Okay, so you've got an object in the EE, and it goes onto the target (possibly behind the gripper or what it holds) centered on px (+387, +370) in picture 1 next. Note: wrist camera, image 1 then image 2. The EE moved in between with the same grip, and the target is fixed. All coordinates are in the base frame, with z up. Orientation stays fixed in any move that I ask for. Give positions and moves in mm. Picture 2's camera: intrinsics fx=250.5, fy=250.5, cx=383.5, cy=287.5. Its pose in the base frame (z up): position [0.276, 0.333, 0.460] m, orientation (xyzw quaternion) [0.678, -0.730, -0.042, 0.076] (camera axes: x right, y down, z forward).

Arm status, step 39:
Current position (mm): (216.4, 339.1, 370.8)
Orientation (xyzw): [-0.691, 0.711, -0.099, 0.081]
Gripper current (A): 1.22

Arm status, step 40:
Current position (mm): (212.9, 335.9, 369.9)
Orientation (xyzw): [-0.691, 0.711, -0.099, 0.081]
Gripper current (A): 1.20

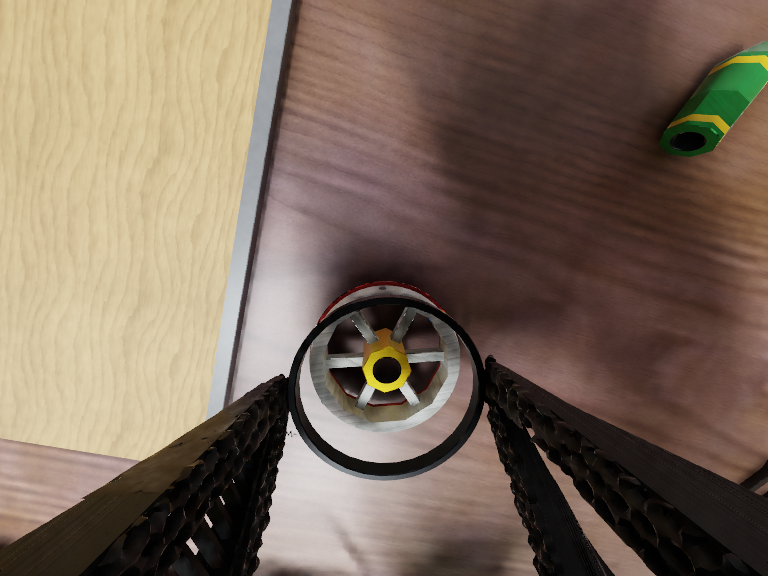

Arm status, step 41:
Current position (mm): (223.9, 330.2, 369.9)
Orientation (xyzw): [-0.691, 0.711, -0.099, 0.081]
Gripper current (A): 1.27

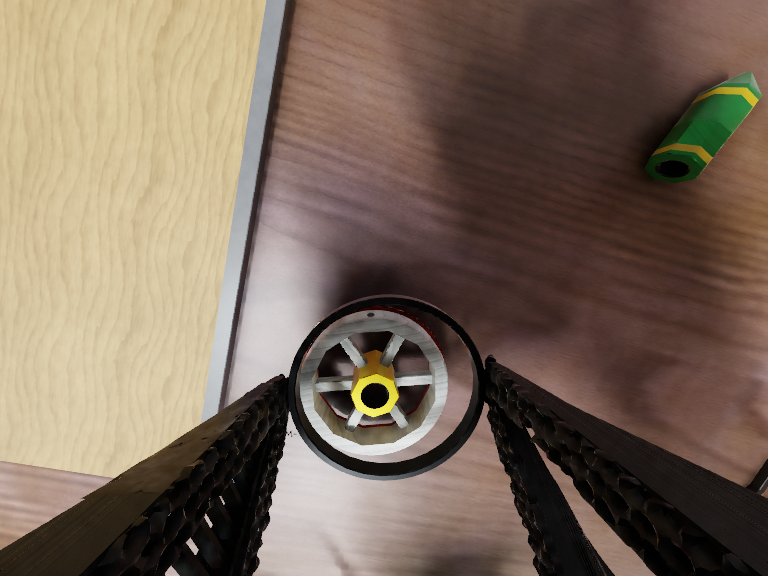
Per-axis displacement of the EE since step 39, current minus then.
(7.5, -8.9, -0.9)
